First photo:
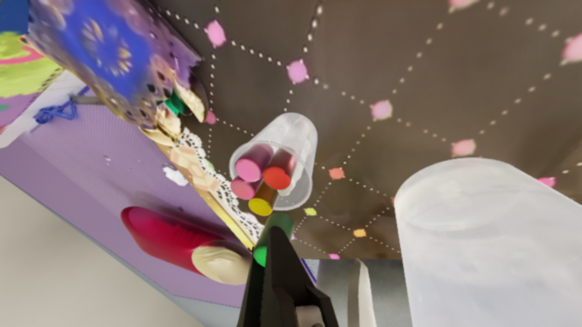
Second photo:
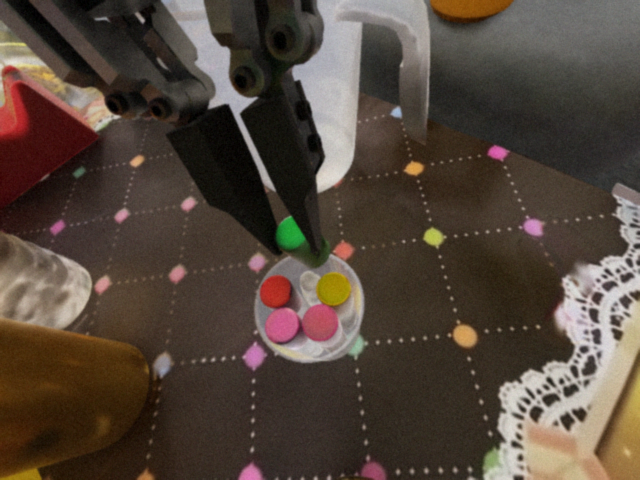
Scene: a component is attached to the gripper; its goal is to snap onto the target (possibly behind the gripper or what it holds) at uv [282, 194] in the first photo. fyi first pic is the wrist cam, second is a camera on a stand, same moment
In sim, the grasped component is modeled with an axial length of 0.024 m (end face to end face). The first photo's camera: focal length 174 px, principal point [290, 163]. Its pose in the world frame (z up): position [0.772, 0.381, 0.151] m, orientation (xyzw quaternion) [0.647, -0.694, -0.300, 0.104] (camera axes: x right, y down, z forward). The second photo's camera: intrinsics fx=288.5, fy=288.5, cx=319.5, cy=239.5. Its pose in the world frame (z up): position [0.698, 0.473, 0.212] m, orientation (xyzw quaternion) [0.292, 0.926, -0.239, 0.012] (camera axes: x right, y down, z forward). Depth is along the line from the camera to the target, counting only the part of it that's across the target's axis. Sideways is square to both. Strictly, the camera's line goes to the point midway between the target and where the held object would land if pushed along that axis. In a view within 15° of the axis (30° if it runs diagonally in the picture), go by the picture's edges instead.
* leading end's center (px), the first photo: [280, 223]
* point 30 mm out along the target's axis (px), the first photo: [265, 236]
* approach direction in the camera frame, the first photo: [0.24, -0.55, 0.80]
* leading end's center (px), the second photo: [313, 252]
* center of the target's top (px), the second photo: [306, 276]
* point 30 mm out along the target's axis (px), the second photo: [292, 253]
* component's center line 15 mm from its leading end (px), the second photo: [300, 240]
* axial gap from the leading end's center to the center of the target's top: 0.0152 m
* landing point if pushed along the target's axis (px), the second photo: [319, 263]
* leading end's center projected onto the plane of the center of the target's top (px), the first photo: [287, 204]
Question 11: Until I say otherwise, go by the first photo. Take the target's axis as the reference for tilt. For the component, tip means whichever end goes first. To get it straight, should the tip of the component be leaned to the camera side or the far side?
Lean it 12° to the camera side.
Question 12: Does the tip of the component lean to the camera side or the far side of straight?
It leans to the far side, by 12°.
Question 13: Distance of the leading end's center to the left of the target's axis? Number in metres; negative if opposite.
-0.0057
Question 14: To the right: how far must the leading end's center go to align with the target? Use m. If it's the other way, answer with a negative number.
-0.0057
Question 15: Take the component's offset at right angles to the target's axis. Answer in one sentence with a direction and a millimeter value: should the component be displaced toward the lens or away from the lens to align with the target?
It should be displaced 7.3 mm toward the lens.
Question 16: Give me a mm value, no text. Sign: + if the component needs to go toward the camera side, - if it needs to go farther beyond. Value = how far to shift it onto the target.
7.3
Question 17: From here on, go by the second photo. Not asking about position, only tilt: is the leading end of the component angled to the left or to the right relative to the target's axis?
right
